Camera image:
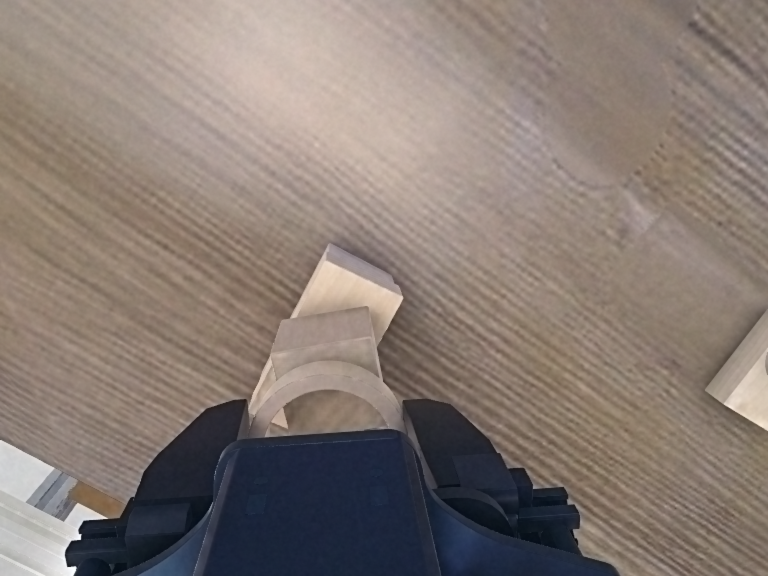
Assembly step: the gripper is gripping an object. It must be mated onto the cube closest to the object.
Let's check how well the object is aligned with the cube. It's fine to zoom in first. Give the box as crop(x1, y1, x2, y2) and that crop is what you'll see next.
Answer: crop(160, 290, 430, 560)
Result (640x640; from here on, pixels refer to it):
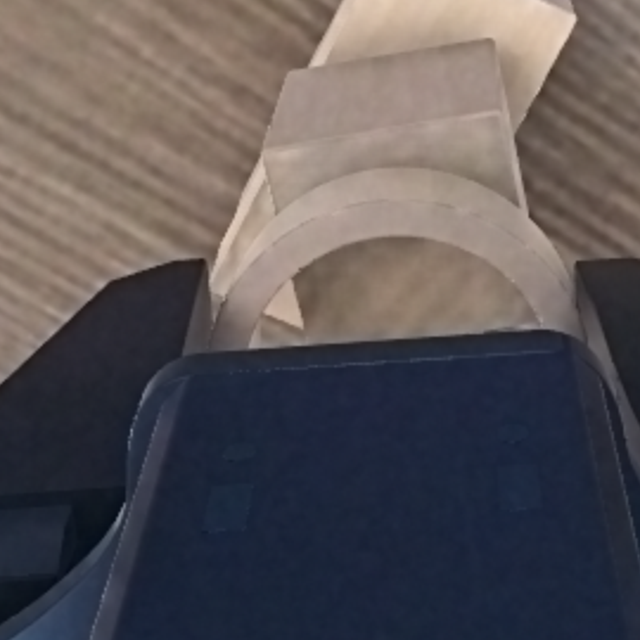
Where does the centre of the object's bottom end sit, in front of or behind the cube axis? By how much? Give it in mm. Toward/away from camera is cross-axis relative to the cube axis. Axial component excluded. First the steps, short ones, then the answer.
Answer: Leading end at (403, 337), cube at (404, 239)
Gap along the axis ≈ 7.1 mm
Pushed straight on, it lands at (404, 309)
Its miss has a component of 70.5 px away from the viewer
Scale that way ≈ 7.56 px/mm
Offset = 70.5 / 7.56 = 9.3 mm
Answer: behind, 9.3 mm
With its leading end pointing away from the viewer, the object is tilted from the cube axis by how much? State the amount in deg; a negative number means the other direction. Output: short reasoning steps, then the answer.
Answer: If it were straight, the object would be seen about 28° from end-on
It's seen about 20° from end-on
Its back end leans 28 - 20 = 8° toward the viewer, so its leading end points away from the viewer
Answer: +8
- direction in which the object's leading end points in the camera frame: [-0.07, -0.11, 0.99]
